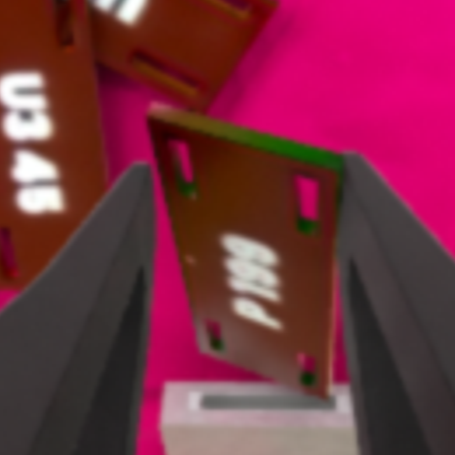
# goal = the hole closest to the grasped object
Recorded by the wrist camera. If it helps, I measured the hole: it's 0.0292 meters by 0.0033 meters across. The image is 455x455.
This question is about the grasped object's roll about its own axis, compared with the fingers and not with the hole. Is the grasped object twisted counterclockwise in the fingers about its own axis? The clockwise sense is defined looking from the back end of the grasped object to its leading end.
No
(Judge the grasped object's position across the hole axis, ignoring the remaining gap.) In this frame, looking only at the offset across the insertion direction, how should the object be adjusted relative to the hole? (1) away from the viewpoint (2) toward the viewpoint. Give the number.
2
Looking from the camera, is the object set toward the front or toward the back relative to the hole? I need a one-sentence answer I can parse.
It is set toward the back.
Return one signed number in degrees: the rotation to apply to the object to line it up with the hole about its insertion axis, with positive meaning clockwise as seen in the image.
-20
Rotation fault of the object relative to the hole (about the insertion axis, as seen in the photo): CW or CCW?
CW
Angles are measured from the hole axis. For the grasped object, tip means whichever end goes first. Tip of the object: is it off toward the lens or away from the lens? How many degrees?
Away from the lens, 7°
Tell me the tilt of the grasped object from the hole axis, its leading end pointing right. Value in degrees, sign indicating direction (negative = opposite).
+1
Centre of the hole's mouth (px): [268, 402]
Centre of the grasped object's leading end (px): [264, 369]
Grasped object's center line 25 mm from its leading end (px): [258, 315]
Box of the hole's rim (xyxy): [200, 393, 336, 411]
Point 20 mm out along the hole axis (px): [265, 351]
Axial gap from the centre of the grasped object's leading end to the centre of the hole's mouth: 9.4 mm
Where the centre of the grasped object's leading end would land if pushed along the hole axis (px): [265, 392]
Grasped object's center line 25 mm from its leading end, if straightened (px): [259, 300]
